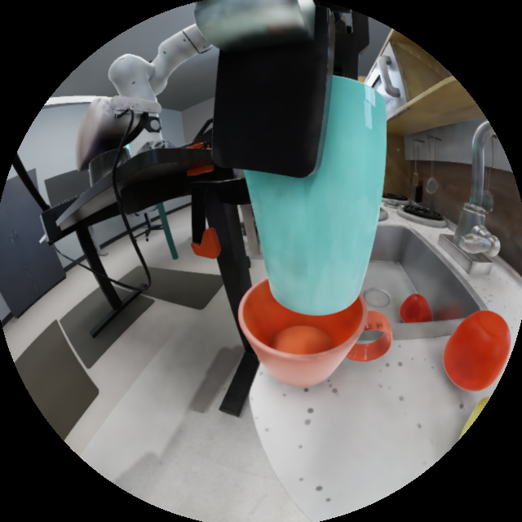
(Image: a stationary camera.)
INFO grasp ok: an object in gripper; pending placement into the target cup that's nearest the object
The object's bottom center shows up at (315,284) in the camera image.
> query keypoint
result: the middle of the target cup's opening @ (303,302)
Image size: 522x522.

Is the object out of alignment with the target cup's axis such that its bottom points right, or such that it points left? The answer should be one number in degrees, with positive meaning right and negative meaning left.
-0.1
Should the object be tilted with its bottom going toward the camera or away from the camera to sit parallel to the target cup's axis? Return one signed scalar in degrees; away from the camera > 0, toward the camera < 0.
0.3
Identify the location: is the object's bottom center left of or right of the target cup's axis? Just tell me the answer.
Right
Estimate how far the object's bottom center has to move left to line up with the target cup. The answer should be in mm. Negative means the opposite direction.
5.0
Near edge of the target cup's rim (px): (297,354)
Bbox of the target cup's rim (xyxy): [243, 270, 362, 353]
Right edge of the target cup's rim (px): (362,303)
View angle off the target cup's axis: 48.5°
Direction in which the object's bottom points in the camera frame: [0.12, 0.88, 0.46]
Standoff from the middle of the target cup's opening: 10.2 mm
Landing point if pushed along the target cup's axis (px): (314,303)
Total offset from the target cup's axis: 5.0 mm
